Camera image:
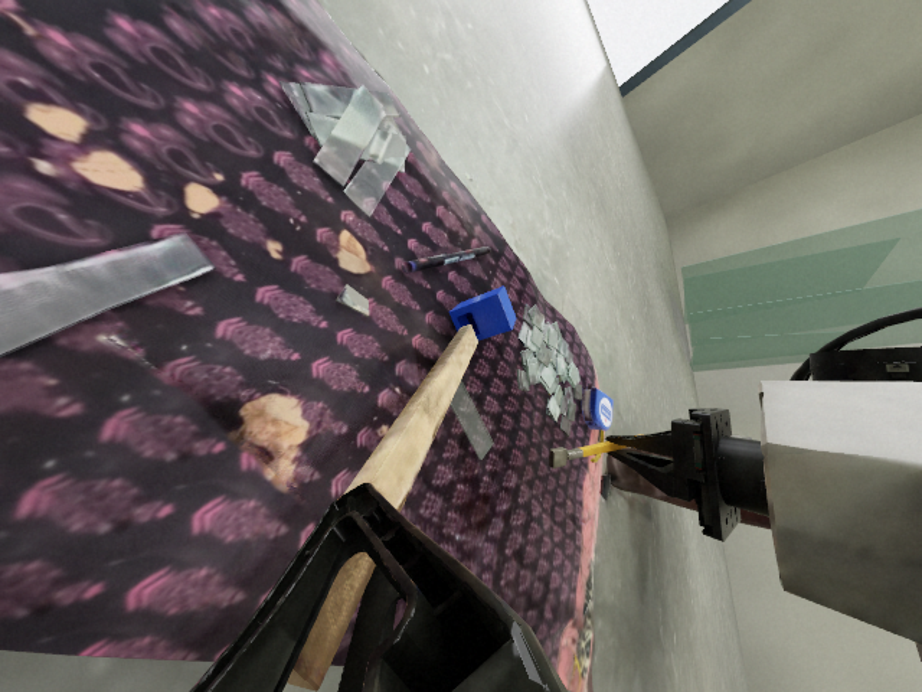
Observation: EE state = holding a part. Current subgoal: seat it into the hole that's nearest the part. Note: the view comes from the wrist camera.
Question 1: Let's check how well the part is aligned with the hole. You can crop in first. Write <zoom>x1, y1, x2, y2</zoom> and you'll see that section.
<zoom>430, 260, 580, 410</zoom>
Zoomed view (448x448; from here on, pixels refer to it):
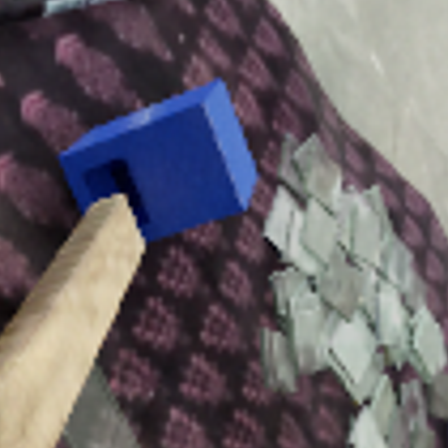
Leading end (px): x=119, y=225
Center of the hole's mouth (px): x=116, y=197
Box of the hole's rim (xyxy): [81, 156, 151, 237]
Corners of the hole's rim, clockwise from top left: x=81, y=172, x=123, y=156, x=151, y=222, x=108, y=237
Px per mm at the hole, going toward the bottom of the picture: 2.9
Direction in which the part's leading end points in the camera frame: [0.23, -0.39, 0.89]

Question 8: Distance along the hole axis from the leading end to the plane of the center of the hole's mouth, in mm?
Unclear from this far: probably 14 to 42 mm. A closer look would help.
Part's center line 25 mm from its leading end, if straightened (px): x=97, y=254

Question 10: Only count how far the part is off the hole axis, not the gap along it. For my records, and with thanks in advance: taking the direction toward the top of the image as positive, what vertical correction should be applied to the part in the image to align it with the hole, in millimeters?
+3.0 mm

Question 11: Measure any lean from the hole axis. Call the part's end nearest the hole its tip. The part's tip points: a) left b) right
a

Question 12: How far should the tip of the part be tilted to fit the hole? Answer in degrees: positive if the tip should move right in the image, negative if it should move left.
+2°

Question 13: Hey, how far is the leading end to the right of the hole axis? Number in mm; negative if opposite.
5.7

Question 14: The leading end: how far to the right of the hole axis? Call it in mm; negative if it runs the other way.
5.7
